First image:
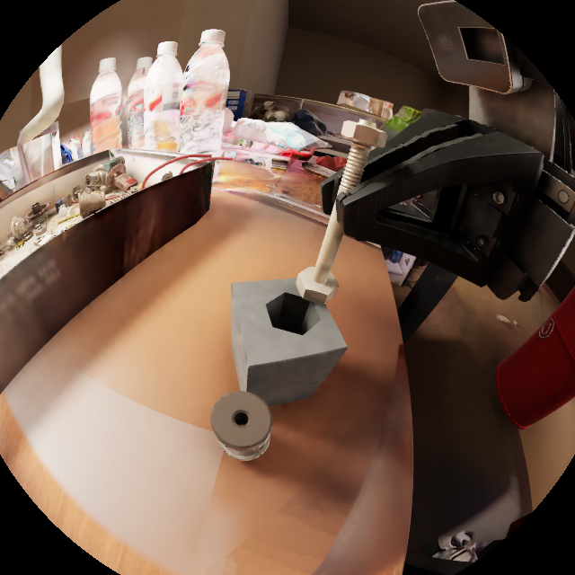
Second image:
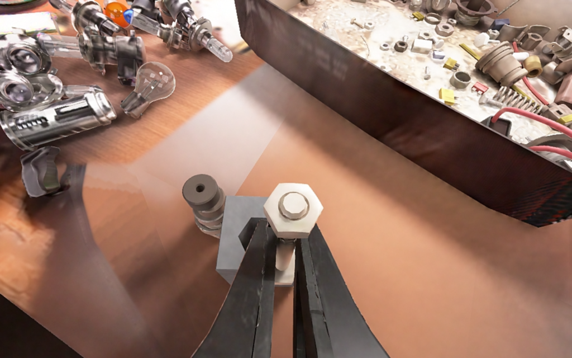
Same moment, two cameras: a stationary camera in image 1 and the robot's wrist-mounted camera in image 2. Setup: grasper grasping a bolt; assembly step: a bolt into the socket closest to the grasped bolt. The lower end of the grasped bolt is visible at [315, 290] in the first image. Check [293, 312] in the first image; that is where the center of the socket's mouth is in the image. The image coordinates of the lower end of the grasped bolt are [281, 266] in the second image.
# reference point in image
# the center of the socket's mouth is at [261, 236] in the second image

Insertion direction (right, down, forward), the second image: [-0.05, 0.49, 0.87]
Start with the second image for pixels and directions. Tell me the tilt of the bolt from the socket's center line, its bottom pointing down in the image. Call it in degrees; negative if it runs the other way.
0
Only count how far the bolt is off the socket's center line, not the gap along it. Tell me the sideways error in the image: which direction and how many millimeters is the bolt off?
Right, 9.3 mm
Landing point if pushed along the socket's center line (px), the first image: [315, 290]
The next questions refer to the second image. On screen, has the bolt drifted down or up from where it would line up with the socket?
Down
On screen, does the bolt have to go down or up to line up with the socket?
Up
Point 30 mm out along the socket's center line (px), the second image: [258, 211]
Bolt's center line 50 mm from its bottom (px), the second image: [289, 227]
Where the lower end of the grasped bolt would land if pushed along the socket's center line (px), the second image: [281, 266]
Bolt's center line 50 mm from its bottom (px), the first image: [354, 169]
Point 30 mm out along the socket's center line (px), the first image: [313, 242]
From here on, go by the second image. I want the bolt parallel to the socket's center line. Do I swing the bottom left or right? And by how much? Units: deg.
0°
